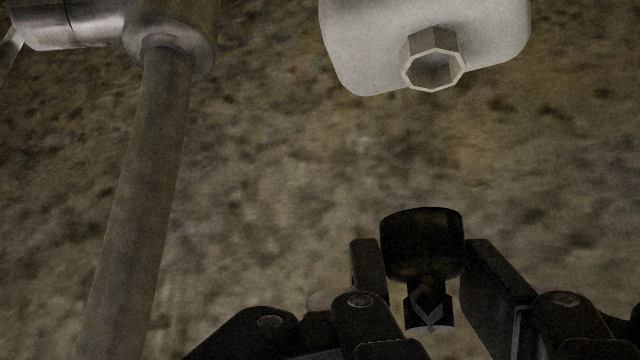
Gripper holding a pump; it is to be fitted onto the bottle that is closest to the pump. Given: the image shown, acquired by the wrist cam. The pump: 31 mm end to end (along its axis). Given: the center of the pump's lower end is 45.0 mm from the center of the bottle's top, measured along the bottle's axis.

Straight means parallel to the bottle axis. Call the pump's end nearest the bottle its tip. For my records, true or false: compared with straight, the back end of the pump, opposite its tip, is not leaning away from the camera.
False
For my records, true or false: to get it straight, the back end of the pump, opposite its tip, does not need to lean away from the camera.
True
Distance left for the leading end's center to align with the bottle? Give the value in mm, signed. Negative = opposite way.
-9.1
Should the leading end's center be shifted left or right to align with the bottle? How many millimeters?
right, 9.1 mm
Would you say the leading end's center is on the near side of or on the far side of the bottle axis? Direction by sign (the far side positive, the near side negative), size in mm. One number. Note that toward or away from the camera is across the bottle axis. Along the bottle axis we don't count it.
10.5
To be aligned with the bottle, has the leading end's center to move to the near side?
yes
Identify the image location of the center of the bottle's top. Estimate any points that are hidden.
(433, 71)
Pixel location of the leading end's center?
(420, 221)
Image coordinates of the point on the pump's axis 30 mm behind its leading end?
(429, 330)
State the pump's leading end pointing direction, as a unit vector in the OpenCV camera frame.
[-0.02, -0.93, 0.36]
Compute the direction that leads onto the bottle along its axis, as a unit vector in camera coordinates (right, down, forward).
[0.00, -0.85, 0.53]
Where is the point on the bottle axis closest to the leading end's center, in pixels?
(451, 198)
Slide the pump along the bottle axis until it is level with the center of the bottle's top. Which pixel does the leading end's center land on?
(406, 97)
